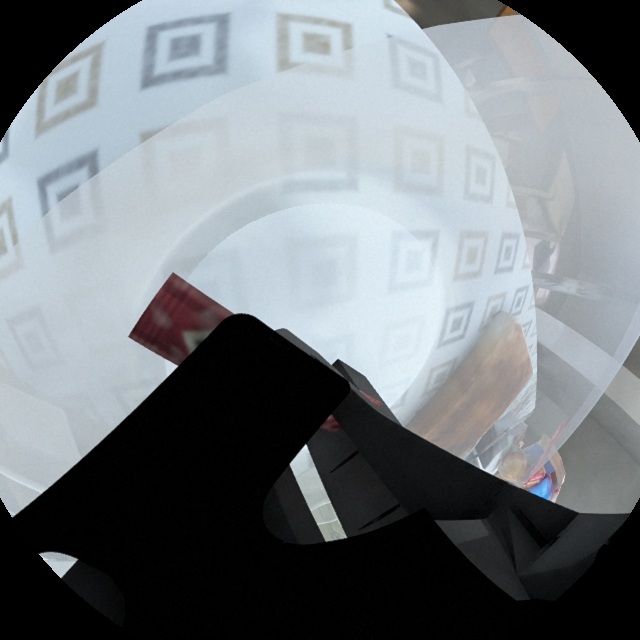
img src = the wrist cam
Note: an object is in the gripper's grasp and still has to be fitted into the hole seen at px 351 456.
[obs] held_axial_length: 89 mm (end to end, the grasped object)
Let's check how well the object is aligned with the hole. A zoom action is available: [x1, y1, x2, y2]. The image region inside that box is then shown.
[130, 230, 510, 610]
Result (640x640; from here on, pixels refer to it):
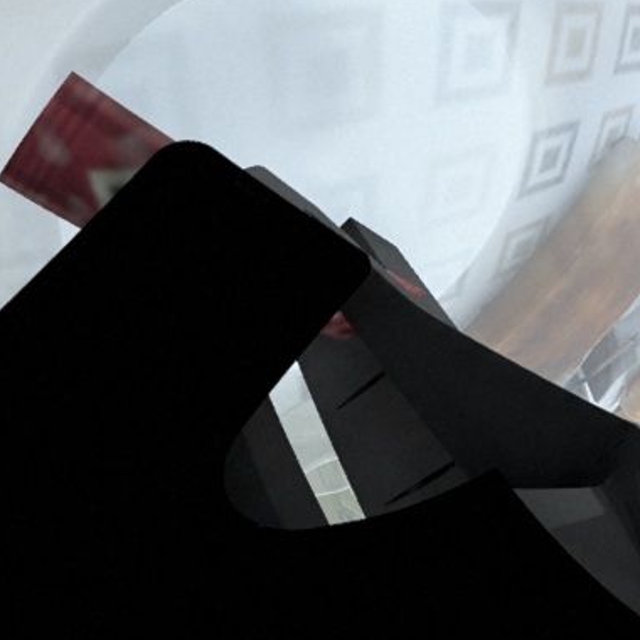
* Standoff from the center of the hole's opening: 5 mm
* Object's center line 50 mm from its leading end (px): [221, 244]
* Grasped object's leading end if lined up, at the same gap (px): [362, 379]
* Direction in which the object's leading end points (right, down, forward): [0.66, 0.51, 0.55]
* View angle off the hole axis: 35°
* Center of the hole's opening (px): [373, 381]
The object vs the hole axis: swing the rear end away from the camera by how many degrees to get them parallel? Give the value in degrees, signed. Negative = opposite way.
-1
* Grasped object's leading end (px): [383, 318]
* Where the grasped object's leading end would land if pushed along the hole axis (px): [393, 322]
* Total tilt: 1°
